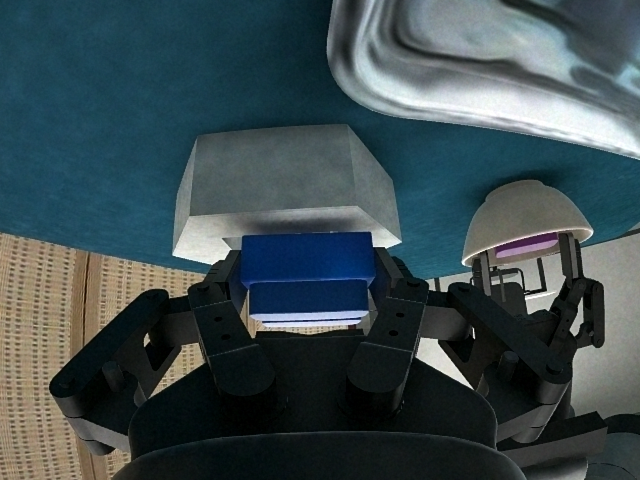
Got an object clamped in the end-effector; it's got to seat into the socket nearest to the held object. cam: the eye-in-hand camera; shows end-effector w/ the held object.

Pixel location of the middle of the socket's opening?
(284, 250)
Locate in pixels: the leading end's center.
(307, 253)
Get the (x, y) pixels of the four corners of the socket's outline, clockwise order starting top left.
(220, 237), (338, 230), (331, 258), (245, 263)
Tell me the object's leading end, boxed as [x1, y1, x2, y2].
[241, 230, 371, 270]
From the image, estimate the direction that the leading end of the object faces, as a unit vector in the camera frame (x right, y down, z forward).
[-0.04, -0.93, 0.36]
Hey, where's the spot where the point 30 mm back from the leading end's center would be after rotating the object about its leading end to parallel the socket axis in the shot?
(311, 308)
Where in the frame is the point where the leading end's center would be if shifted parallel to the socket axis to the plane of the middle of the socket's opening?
(307, 237)
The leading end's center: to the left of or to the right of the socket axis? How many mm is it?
Right, 13.8 mm
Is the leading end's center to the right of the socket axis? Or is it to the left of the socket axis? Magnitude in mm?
Right, 13.8 mm
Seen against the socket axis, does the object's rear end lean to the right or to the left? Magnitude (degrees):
Left, 2°
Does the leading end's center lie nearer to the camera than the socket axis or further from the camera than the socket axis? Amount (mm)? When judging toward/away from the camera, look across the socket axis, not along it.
Unclear from this view: probably between 27.0 mm nearer and 16.0 mm nearer. A closer look or another angle would help.
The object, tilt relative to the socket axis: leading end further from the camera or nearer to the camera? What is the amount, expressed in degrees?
Further, 5°
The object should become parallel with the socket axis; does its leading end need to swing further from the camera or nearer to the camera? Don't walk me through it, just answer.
Nearer
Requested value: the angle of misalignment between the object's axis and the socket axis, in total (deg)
5°
